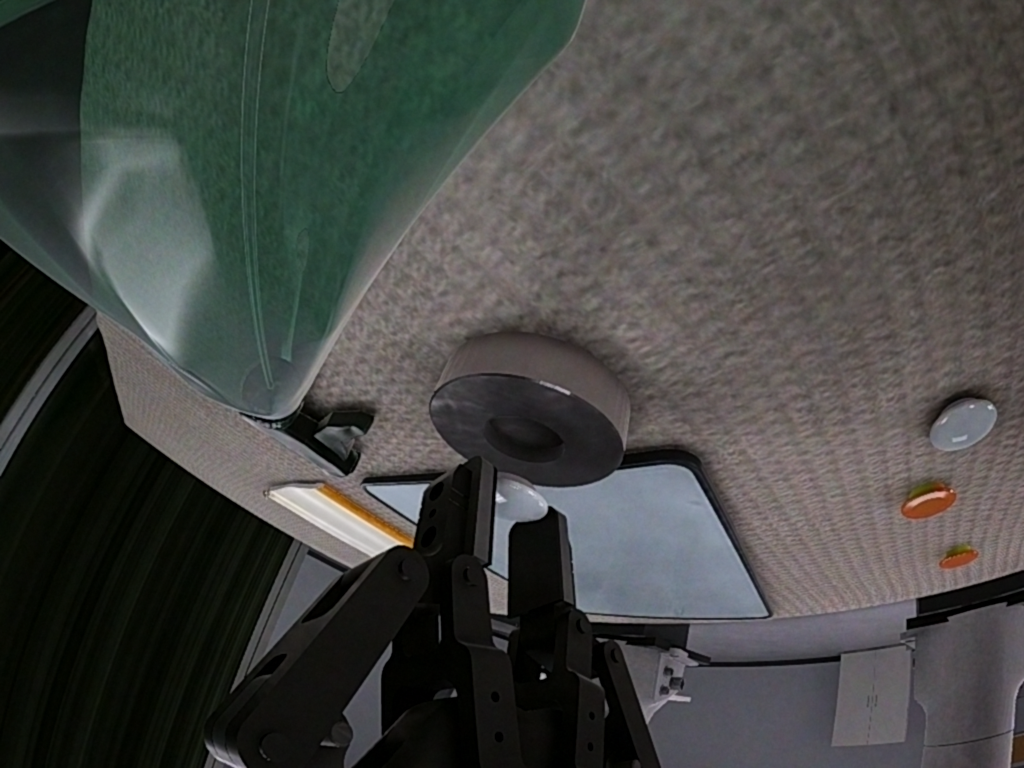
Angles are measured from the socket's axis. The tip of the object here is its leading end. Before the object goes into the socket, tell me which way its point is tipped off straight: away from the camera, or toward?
Away
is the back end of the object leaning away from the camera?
no
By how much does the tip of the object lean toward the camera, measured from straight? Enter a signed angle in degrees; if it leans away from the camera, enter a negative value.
-2°
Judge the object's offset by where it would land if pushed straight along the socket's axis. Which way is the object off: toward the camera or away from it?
Away from the camera, 3.2 mm.
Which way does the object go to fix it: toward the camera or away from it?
Toward the camera, 3.2 mm.
